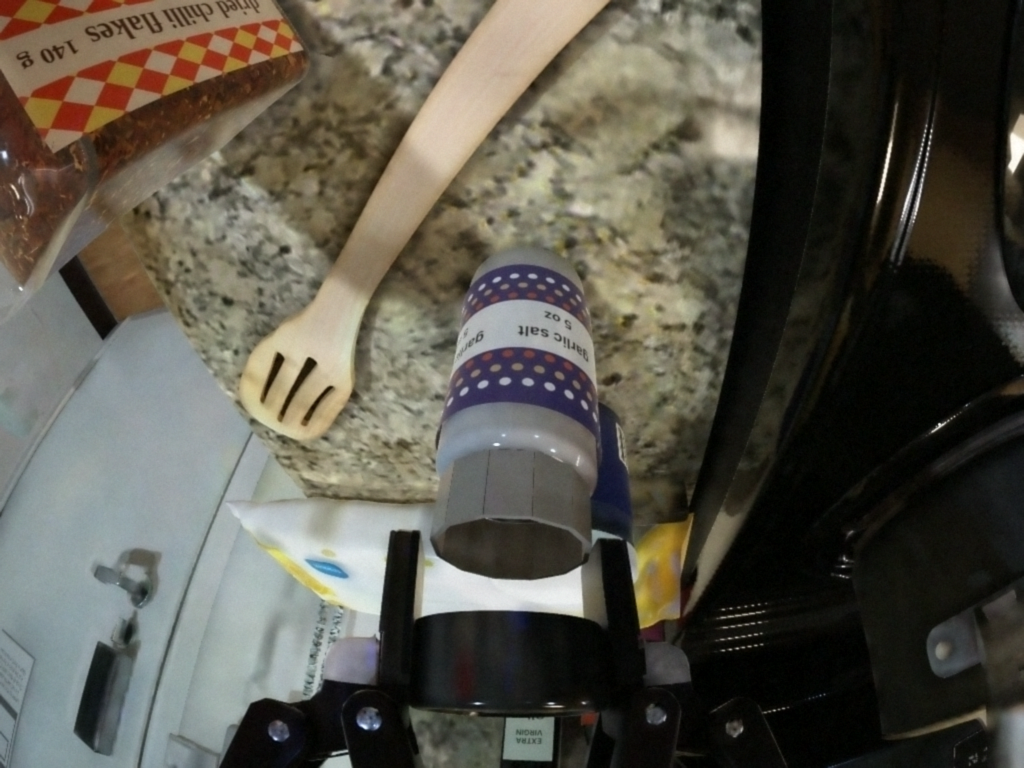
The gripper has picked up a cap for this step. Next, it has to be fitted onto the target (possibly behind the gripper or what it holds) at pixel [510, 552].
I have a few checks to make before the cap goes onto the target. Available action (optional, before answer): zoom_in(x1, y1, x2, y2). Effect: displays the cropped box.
zoom_in(340, 458, 650, 768)
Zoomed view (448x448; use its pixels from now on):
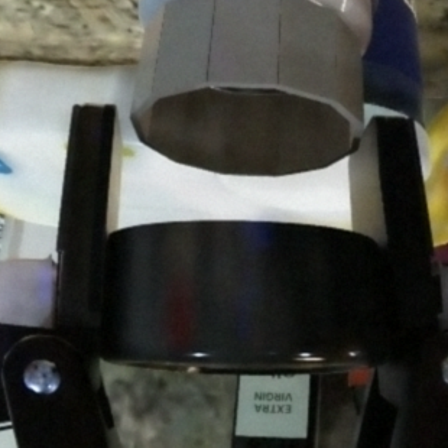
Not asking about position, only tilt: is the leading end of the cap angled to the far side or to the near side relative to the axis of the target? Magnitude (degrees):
1° to the near side
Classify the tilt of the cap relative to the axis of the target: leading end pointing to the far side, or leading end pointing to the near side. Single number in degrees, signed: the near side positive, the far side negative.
1
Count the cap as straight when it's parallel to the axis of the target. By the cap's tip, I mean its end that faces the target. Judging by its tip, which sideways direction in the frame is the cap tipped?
Left
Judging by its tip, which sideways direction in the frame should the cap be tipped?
Right
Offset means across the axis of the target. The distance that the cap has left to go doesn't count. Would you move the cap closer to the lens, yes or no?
Yes
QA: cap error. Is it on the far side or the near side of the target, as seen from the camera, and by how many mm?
Far side, 7 mm
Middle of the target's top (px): (246, 136)
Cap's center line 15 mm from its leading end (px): (241, 335)
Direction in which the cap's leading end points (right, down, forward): [-0.02, -0.73, 0.68]
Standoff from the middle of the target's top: 18 mm
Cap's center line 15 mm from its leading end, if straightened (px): (234, 334)
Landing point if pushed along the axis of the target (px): (246, 152)
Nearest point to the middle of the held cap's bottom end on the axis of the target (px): (239, 237)
